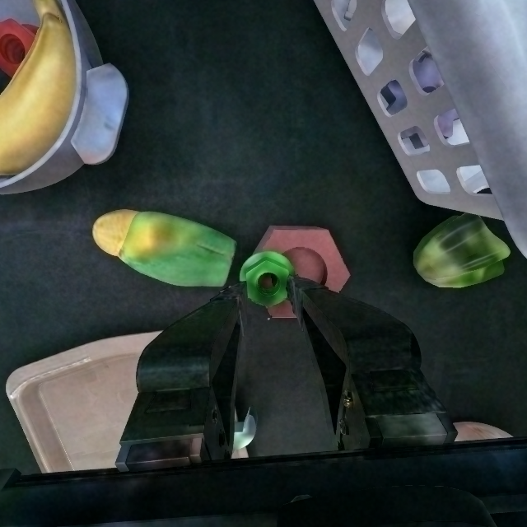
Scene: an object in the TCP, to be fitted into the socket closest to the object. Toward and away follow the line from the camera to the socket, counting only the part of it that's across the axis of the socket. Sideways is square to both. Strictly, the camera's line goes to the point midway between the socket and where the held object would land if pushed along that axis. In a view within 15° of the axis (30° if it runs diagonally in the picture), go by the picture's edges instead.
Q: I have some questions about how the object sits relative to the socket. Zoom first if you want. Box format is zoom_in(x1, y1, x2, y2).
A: zoom_in(180, 170, 360, 350)
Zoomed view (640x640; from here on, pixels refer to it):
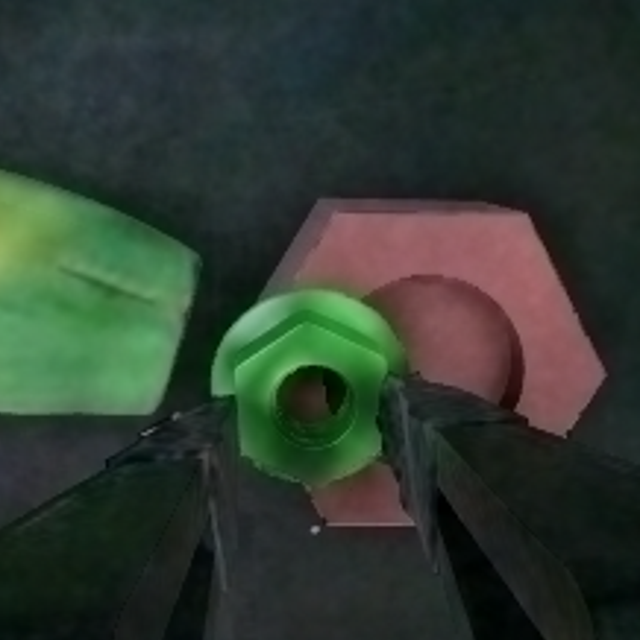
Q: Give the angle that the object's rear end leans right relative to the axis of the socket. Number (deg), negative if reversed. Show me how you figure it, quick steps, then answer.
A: Leading end at [310, 386]
10 mm back along its center line: [312, 400]
If it were straight, that would be at [315, 402]
The difference has a component of 2.3 px left
At about 6.39 px/mm, that's 2.3 / 6.39 = 0.4 mm
Its rear end leans asin(0.4 / 10) = 2° that way, so its leading end points right
Answer: -2
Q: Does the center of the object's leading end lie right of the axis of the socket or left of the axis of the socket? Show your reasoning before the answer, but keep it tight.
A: Leading end at [310, 386], socket at [424, 374]
Gap along the axis ≈ 1.1 mm
Pushed straight in, it lands at [310, 384]
Its miss has a component of 105.1 px left
Scale that way ≈ 5.95 px/mm
Offset = 105.1 / 5.95 = 17.7 mm
Answer: left
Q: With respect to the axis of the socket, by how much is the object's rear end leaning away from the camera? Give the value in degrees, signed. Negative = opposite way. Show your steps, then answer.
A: If it were straight, the object would be seen about 16° from end-on
It's seen about 13° from end-on
Its rear end leans 16 - 13 = 3° toward the camera, so its leading end points away from the camera
Answer: -3
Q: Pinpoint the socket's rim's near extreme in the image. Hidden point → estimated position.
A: [378, 287]
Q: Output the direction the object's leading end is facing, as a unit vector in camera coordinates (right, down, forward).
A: [-0.01, -0.17, 0.98]
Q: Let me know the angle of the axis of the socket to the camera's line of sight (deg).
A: 18 degrees
